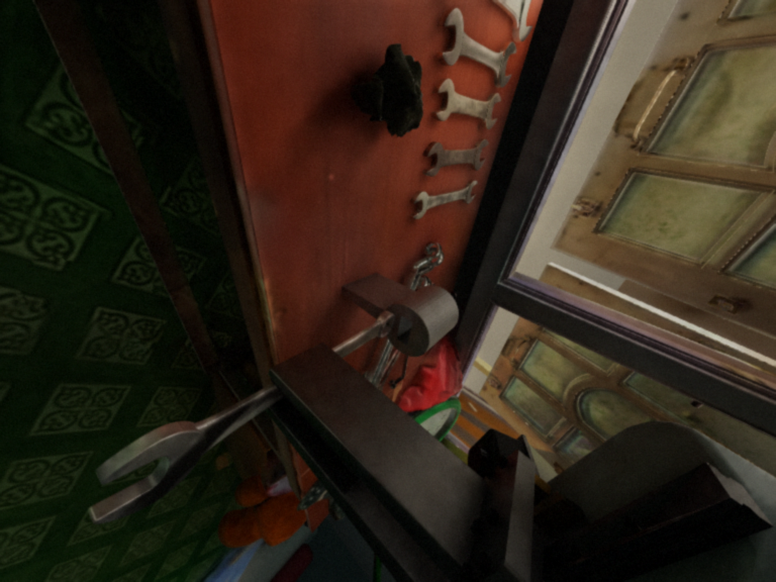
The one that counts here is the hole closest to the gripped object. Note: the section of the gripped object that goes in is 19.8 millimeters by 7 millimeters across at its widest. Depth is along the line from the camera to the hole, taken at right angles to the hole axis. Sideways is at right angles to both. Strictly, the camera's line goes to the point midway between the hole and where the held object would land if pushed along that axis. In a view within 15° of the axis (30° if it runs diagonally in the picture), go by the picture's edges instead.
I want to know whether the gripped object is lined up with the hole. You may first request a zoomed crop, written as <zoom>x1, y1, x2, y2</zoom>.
<zoom>310, 240, 460, 390</zoom>
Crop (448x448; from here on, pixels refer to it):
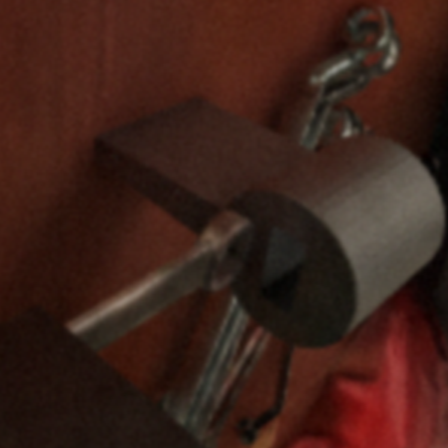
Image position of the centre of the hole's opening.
(281, 270)
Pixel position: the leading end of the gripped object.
(242, 238)
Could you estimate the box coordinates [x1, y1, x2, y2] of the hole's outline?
[258, 224, 306, 315]
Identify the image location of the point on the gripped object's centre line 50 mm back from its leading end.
(115, 317)
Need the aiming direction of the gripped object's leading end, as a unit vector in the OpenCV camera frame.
[0.51, -0.21, 0.83]
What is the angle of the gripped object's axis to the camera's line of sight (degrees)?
36.1 degrees
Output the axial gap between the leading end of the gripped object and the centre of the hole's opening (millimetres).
6 mm
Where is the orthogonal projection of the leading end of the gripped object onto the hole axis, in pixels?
(266, 281)
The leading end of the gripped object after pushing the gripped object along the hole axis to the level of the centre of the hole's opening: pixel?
(257, 229)
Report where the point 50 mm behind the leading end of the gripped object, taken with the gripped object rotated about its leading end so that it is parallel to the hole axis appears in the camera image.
(87, 334)
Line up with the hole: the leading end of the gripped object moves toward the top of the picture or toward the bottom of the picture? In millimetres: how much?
Down, 12 mm
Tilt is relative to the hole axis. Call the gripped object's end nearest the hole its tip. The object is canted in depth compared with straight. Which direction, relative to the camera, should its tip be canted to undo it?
Toward the camera
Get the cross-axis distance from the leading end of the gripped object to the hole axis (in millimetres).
12 mm
